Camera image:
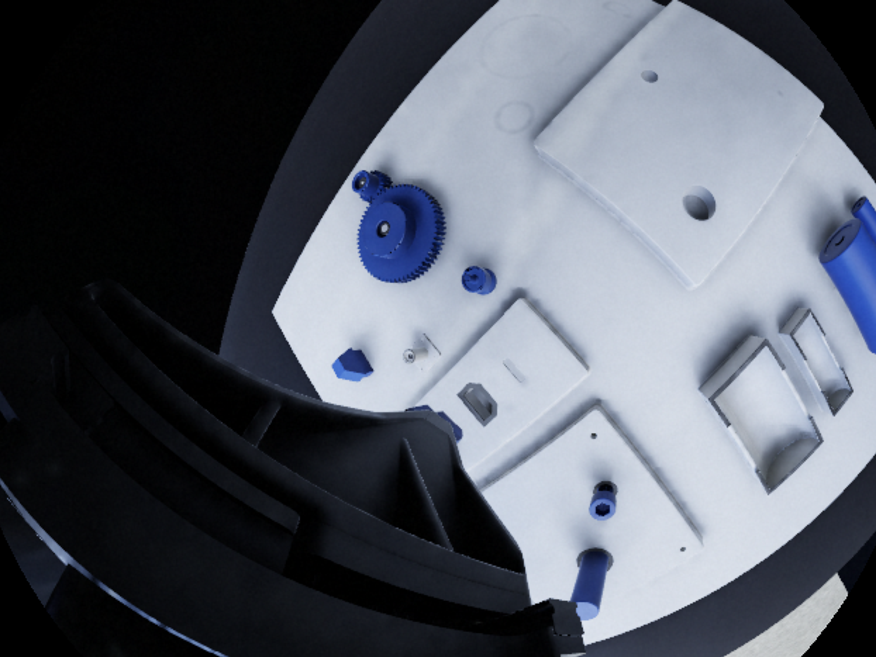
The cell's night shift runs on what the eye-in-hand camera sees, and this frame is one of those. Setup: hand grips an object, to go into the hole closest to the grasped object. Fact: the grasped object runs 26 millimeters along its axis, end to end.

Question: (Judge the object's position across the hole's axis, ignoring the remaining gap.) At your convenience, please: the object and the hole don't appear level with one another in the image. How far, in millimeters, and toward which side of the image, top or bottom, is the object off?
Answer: Toward the bottom, 2.3 mm
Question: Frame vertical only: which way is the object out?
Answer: Toward the bottom
